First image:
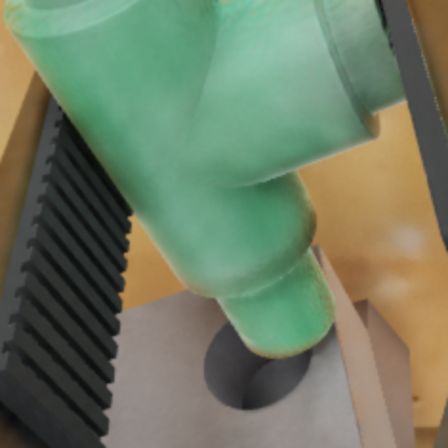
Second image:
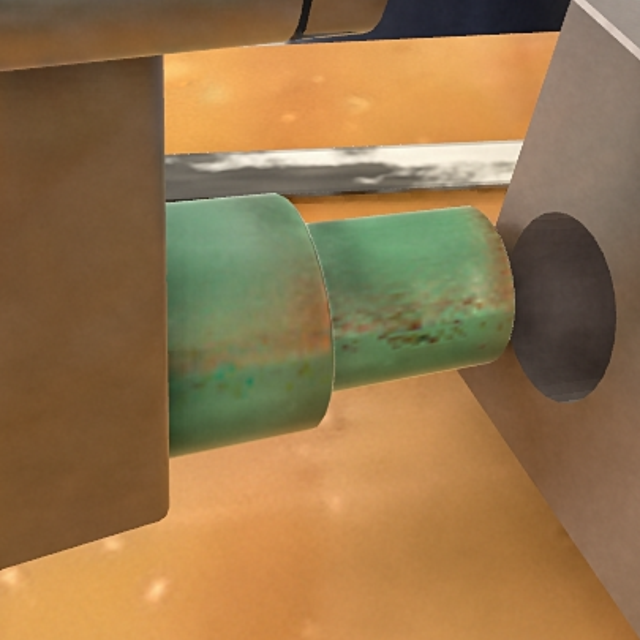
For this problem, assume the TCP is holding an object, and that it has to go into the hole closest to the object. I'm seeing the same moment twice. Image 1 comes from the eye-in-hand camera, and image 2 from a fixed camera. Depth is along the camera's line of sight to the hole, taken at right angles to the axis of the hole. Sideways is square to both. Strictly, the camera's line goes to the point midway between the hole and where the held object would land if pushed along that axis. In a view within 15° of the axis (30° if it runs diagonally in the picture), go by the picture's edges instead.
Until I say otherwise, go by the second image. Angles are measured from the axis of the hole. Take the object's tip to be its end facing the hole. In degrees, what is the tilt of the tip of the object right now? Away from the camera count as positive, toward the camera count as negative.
-4.6°

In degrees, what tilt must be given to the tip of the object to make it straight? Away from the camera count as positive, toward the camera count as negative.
+4.6°

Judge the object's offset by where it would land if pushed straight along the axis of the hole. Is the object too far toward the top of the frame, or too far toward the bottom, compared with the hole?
Too far toward the top

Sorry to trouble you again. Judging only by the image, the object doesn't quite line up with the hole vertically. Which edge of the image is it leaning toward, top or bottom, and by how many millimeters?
Top, 4 mm

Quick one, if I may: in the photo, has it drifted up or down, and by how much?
Up, 4 mm

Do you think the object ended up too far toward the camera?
No

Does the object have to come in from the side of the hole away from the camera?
Yes

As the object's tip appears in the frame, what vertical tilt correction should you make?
Tip tilted down

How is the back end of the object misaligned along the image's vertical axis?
Tilted down
